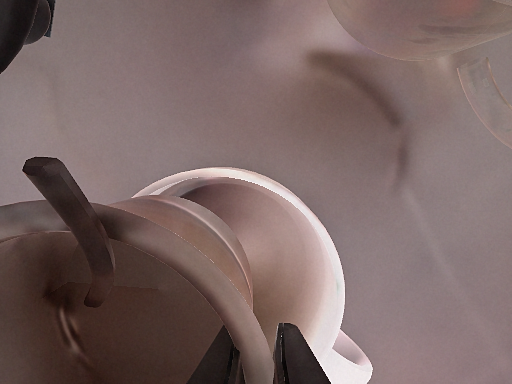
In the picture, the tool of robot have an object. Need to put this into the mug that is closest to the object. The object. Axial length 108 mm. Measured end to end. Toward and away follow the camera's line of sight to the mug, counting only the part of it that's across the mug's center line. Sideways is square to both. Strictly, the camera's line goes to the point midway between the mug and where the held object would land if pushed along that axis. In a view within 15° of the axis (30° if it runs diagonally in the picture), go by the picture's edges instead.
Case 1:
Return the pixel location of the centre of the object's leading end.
(159, 287)
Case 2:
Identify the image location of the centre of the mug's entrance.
(215, 297)
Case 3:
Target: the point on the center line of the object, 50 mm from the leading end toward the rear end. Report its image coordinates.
(117, 342)
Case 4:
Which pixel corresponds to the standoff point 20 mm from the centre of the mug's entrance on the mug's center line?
(208, 320)
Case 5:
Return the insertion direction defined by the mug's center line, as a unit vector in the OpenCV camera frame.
[0.03, -0.16, 0.99]
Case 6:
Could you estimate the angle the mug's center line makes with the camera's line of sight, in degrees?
24 deg
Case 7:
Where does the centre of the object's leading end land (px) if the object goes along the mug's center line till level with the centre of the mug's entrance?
(162, 282)
